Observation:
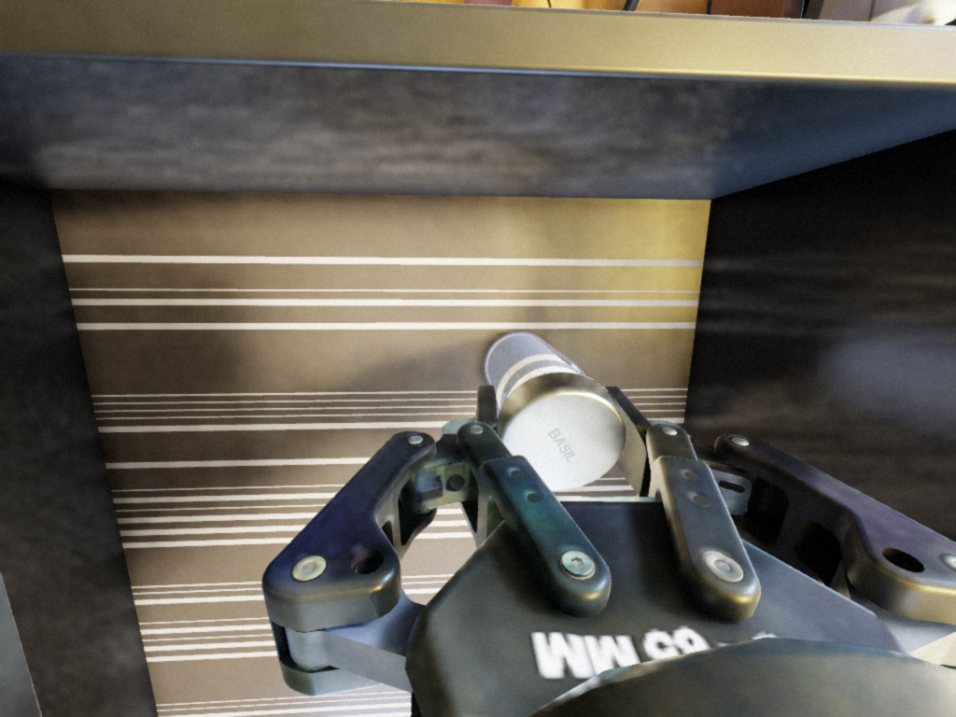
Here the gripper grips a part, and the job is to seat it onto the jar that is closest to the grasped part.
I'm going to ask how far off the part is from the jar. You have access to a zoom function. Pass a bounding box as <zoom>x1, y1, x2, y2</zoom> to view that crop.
<zoom>460, 260, 660, 460</zoom>
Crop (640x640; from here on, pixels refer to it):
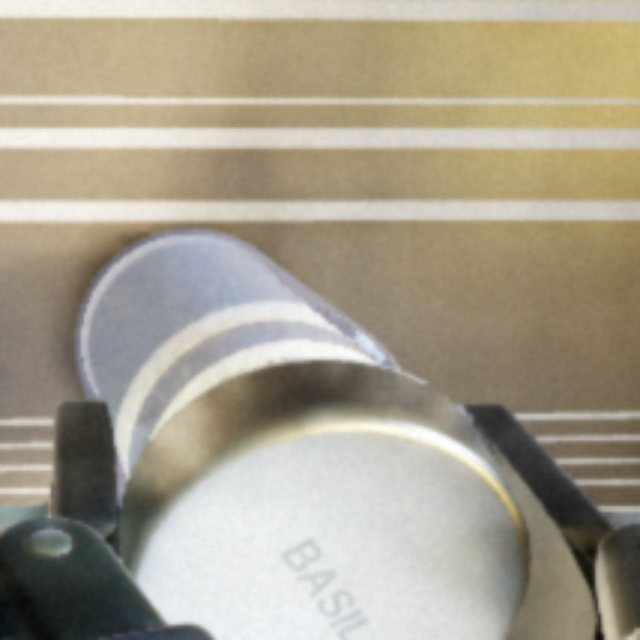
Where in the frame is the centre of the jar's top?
(270, 458)
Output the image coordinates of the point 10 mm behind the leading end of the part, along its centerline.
(322, 571)
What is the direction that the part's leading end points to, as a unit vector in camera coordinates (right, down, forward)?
[-0.02, -0.46, 0.89]
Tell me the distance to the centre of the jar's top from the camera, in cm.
17.9 cm
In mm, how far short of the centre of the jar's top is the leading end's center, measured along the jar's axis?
24 mm
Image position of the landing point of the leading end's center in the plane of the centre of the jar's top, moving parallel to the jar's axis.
(261, 454)
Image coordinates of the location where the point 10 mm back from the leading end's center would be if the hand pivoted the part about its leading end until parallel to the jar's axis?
(327, 550)
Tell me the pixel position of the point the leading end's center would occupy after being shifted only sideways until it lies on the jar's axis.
(315, 523)
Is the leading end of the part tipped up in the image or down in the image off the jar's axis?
Up
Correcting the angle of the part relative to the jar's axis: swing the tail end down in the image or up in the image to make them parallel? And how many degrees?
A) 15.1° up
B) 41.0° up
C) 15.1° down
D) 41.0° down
A
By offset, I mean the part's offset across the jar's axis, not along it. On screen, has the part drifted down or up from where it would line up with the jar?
Up
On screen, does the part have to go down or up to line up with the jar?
Down
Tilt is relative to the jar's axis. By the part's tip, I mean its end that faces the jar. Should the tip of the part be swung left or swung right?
It should be swung left.
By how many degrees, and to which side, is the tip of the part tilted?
2.3° to the right
